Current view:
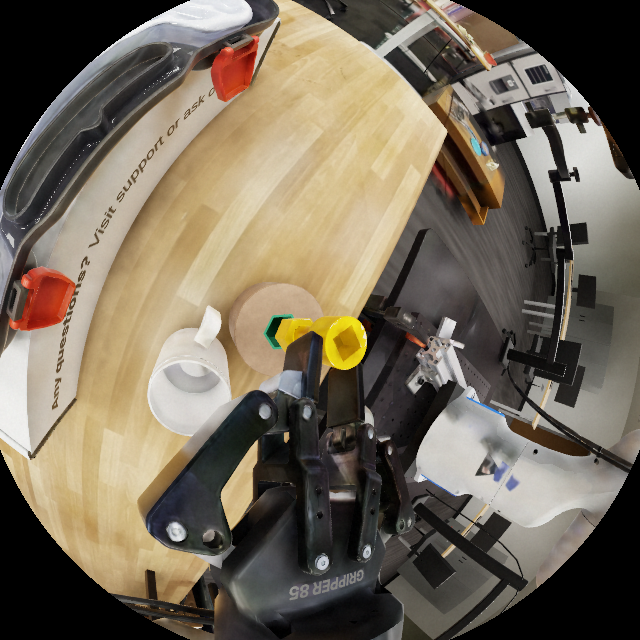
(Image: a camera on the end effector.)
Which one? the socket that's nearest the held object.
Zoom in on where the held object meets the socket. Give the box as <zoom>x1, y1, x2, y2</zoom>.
<zoom>220, 270, 370, 420</zoom>
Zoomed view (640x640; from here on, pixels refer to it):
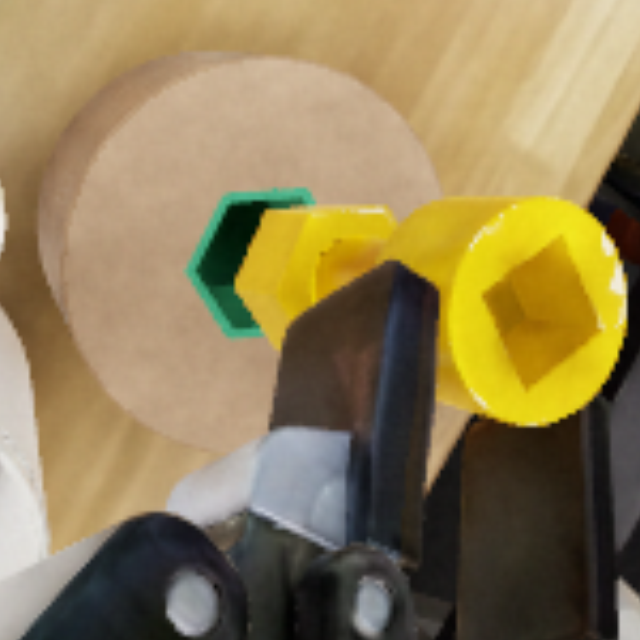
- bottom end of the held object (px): (306, 277)
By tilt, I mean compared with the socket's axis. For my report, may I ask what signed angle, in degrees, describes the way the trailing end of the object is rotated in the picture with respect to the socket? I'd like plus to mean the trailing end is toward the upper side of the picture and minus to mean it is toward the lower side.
+8°
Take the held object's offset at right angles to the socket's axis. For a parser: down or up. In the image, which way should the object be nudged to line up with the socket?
down
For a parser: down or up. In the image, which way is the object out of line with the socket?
up
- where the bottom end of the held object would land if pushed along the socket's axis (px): (262, 248)
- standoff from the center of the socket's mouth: 26 mm
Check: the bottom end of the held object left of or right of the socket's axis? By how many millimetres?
left, 1 mm
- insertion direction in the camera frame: [-0.45, -0.17, 0.88]
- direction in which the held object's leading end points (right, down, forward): [-0.54, -0.02, 0.84]
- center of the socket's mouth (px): (267, 264)
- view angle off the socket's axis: 22 degrees
